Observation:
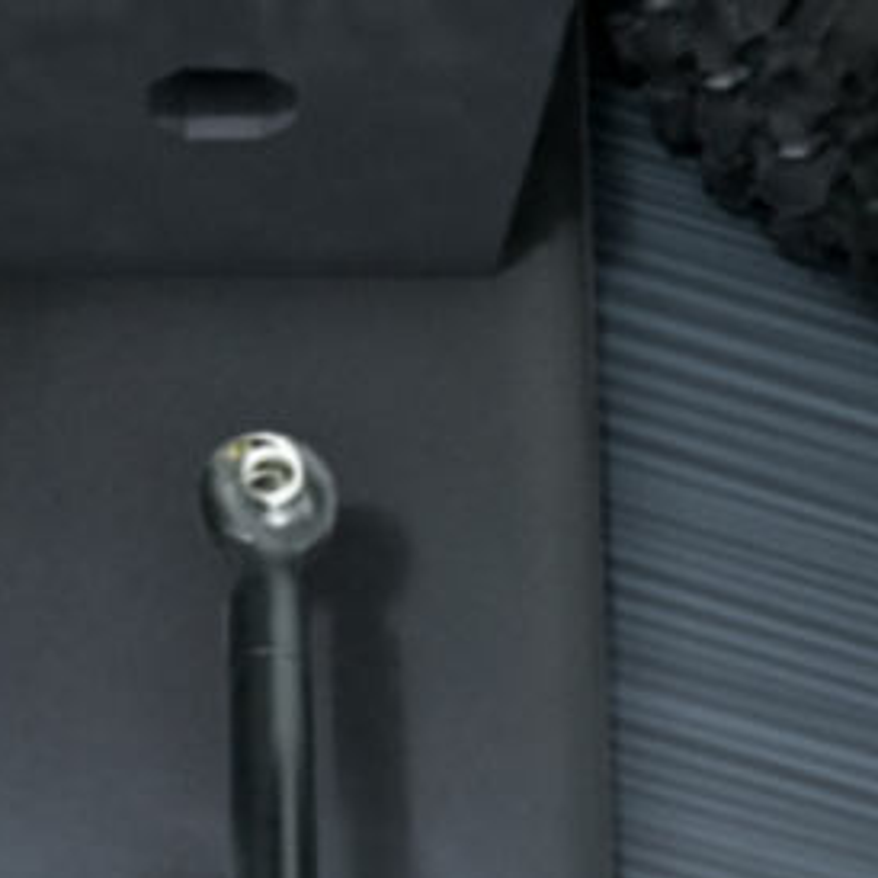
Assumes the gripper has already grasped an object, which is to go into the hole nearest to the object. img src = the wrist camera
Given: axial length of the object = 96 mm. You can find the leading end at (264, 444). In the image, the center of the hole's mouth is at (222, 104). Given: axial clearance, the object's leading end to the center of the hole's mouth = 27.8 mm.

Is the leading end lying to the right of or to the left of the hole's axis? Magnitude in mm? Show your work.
Leading end at (264, 444), hole at (222, 104)
Gap along the axis ≈ 27.8 mm
Pushed straight in, it lands at (254, 90)
Its miss has a component of 32.1 px to the right
Scale that way ≈ 13.48 px/mm
Offset = 32.1 / 13.48 = 2.4 mm
Answer: Right, 2.4 mm
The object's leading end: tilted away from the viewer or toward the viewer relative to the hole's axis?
Away
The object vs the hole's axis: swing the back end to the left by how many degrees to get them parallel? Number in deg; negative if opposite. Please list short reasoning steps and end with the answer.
Leading end at (264, 444)
30 mm back along its center line: (274, 841)
If it were straight, that would be at (275, 862)
The difference has a component of 1.7 px to the left
At about 15.22 px/mm, that's 1.7 / 15.22 = 0.1 mm
Its back end leans asin(0.1 / 30) = 0° that way
Answer: 0
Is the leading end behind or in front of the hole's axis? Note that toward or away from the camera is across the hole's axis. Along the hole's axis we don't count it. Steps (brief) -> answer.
Leading end at (264, 444), hole at (222, 104)
Gap along the axis ≈ 27.8 mm
Pushed straight in, it lands at (254, 90)
Its miss has a component of 14.1 px toward the viewer
Scale that way ≈ 8.31 px/mm
Offset = 14.1 / 8.31 = 1.7 mm
Answer: In front
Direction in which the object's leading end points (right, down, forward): [-0.04, -0.93, 0.36]
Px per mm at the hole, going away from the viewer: 8.2
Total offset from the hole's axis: 2.9 mm
